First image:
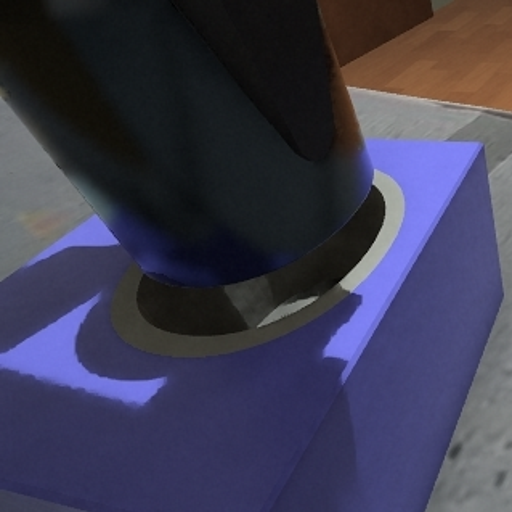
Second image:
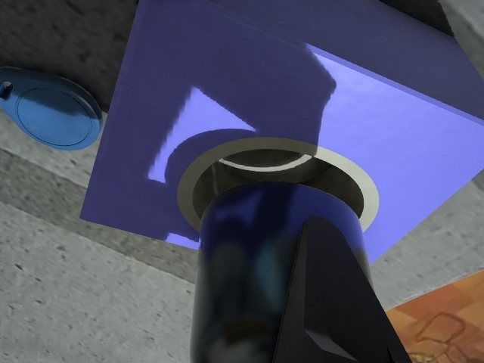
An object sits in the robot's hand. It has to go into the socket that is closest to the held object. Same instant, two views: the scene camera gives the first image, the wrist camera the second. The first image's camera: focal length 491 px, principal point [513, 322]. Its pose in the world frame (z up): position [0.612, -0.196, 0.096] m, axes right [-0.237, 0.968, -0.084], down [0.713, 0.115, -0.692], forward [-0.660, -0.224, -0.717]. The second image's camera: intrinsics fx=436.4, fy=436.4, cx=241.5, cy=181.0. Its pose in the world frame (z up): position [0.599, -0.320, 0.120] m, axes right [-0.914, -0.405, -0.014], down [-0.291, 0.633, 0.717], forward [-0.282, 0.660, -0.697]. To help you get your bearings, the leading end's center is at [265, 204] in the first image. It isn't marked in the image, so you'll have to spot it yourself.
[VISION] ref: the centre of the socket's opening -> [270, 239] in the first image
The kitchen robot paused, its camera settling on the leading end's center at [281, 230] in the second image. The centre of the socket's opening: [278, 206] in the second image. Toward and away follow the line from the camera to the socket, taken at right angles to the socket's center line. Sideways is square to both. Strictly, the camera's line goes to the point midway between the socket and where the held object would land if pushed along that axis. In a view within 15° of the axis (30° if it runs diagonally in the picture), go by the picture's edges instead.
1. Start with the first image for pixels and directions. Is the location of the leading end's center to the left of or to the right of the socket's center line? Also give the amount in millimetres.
Right, 2 mm

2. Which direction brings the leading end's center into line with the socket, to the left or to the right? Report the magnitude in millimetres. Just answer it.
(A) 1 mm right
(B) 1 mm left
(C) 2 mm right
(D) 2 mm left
D
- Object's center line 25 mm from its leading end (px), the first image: [163, 13]
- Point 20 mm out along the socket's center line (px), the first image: [201, 112]
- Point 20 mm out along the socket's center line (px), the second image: [282, 281]
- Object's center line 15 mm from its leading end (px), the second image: [284, 288]
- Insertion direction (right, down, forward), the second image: [0.01, -0.72, 0.70]
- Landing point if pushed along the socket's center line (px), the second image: [279, 211]
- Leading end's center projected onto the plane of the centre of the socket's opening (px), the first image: [281, 236]
